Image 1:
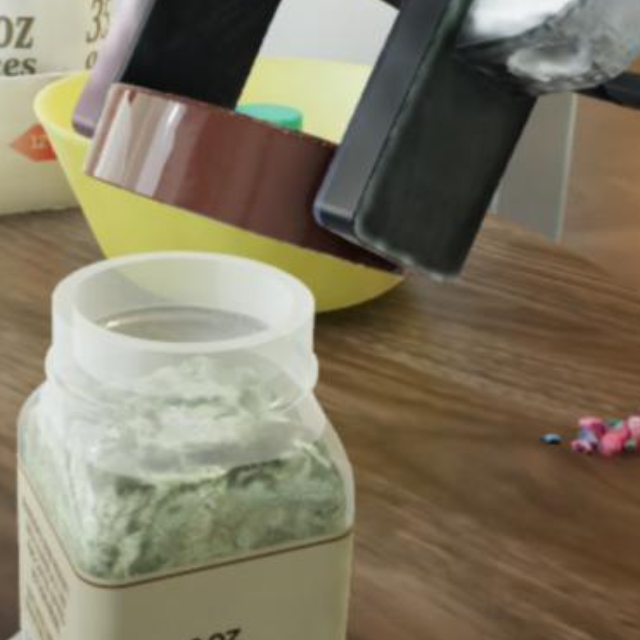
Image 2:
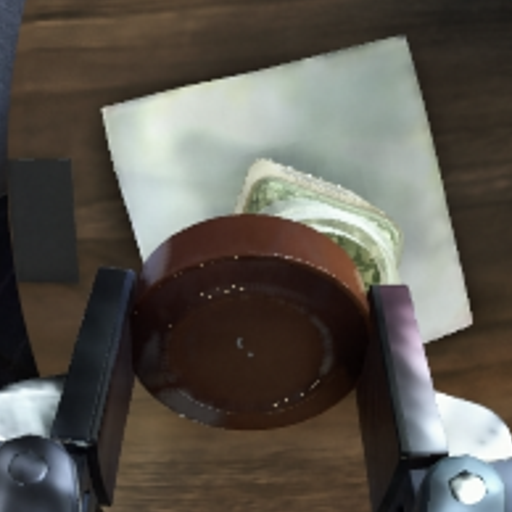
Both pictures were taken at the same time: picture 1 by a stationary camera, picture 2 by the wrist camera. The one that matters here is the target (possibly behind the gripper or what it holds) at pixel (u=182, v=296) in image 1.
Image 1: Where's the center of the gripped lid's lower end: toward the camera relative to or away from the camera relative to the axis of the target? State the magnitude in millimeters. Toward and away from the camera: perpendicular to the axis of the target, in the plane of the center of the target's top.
12.7 mm toward

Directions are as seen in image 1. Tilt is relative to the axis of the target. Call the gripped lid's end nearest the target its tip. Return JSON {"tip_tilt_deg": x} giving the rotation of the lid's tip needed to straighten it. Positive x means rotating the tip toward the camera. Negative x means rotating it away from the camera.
{"tip_tilt_deg": -17}

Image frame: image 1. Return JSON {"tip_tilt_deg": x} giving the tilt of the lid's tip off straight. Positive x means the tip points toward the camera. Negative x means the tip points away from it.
{"tip_tilt_deg": 17}

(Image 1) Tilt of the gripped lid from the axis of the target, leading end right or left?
Left

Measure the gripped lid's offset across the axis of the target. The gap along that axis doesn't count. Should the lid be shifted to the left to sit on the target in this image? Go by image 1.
Yes

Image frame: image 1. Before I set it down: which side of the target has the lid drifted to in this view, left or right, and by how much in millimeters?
Right, 8.2 millimeters

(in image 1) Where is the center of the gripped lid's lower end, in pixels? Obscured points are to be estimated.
(245, 224)

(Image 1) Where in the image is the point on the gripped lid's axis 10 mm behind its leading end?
(269, 150)

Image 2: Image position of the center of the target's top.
(317, 302)

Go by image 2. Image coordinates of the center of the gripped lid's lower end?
(249, 311)

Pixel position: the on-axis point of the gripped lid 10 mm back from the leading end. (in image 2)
(250, 346)

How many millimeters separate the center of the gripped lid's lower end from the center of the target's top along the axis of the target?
15.7 mm

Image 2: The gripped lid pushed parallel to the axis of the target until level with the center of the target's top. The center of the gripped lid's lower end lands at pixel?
(248, 290)

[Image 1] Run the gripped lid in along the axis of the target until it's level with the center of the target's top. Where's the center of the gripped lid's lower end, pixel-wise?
(241, 334)

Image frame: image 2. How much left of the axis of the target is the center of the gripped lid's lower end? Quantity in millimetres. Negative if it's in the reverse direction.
13.9

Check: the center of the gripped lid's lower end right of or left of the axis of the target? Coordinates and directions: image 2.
Left
